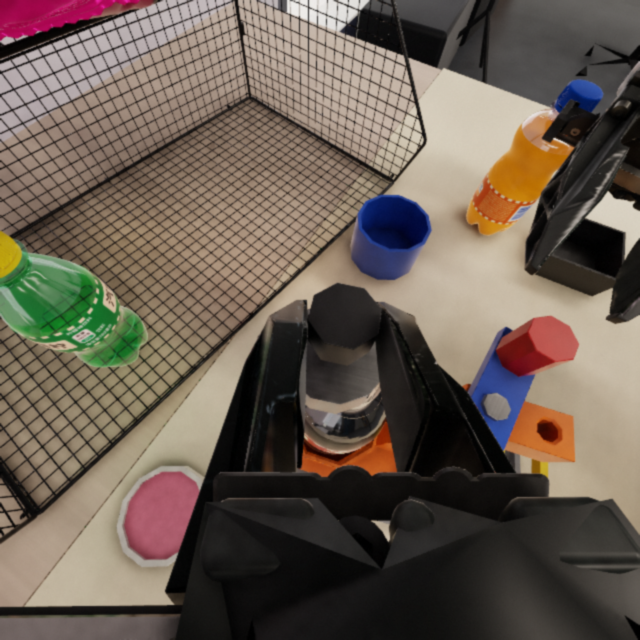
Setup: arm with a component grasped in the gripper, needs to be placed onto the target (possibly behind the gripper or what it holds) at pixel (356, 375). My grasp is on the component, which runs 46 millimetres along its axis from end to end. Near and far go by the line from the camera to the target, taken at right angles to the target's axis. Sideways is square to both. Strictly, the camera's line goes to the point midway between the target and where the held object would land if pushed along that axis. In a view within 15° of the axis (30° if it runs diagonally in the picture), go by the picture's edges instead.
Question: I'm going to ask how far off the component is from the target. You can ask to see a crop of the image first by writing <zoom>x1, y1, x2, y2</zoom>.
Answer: <zoom>220, 280, 420, 480</zoom>
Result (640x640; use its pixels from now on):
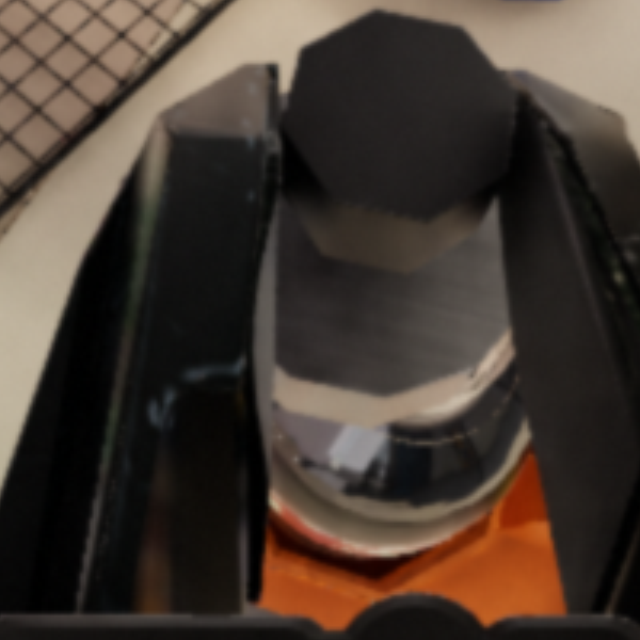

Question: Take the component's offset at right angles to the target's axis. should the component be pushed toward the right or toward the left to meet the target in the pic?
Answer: toward the right

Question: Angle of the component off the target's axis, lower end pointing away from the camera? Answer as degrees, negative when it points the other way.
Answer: -1.4

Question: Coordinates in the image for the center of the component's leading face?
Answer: [357, 273]

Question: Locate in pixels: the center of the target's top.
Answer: [435, 306]

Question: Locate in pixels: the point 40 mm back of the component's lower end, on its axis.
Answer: [393, 138]

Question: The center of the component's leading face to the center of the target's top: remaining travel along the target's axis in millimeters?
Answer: 11.6 mm

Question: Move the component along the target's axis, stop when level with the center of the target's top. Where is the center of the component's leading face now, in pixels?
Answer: [350, 296]

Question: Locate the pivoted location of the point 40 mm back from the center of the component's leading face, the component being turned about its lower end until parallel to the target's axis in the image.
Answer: [395, 150]

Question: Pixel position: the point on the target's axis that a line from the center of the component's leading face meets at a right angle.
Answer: [450, 284]

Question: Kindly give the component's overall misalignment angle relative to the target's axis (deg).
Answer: 1.7 degrees
